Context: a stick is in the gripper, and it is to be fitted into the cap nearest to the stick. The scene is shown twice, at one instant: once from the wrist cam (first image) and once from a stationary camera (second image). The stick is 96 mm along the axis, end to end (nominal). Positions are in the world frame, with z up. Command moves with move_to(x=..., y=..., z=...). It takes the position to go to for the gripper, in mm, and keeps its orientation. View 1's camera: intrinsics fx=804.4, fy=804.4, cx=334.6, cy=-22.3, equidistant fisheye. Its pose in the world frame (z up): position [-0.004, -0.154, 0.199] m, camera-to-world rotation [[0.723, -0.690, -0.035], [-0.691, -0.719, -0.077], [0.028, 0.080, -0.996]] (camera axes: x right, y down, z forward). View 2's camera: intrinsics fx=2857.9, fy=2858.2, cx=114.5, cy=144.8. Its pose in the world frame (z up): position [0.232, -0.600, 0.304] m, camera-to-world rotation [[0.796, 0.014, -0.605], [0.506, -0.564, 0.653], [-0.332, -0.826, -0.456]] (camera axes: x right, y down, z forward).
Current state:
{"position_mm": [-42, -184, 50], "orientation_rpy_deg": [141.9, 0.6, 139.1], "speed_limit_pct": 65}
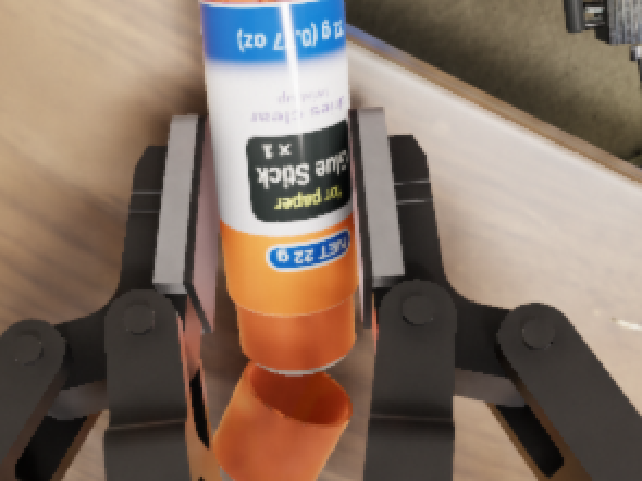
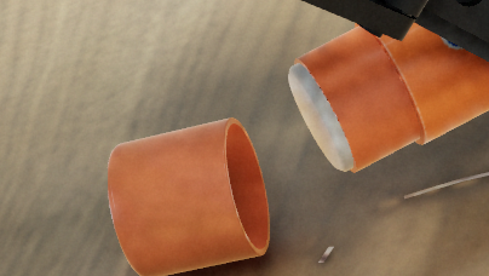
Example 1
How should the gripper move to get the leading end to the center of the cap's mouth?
move_to(x=-54, y=-196, z=43)

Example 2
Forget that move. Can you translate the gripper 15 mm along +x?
move_to(x=-27, y=-184, z=50)
